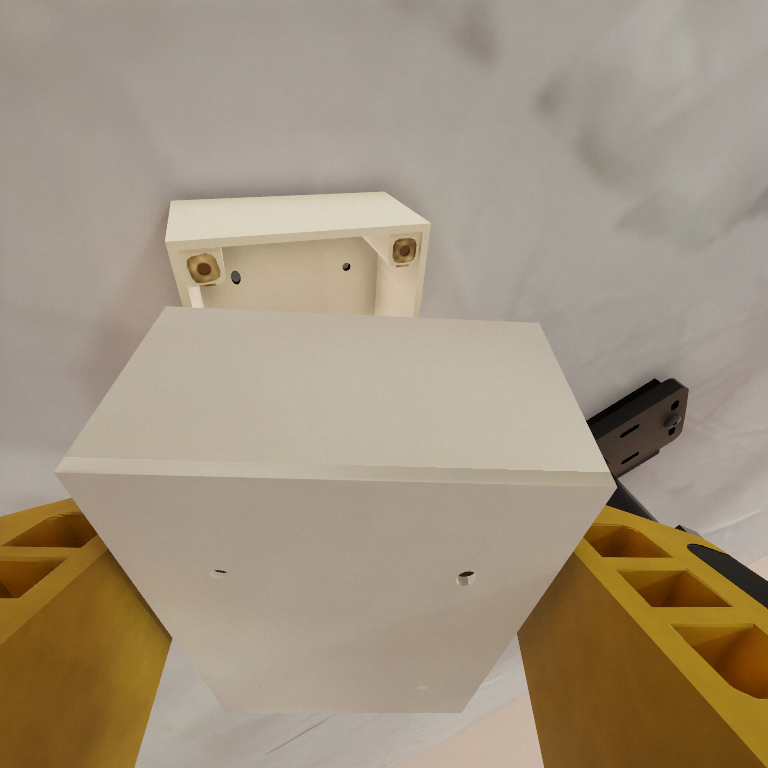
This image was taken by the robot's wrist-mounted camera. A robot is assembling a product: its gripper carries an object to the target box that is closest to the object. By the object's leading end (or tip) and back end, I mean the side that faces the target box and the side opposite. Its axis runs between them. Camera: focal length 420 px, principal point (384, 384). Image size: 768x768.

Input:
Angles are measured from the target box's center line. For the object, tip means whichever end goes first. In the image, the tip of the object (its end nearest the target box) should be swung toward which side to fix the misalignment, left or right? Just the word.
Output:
left

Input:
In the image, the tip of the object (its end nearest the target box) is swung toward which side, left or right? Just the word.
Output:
right

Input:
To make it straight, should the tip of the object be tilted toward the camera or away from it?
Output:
The tip should be tilted 4° toward the camera.

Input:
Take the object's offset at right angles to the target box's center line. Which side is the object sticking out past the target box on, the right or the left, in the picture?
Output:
left

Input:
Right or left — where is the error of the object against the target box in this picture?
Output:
Left

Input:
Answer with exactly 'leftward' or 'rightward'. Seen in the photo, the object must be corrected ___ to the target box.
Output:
rightward
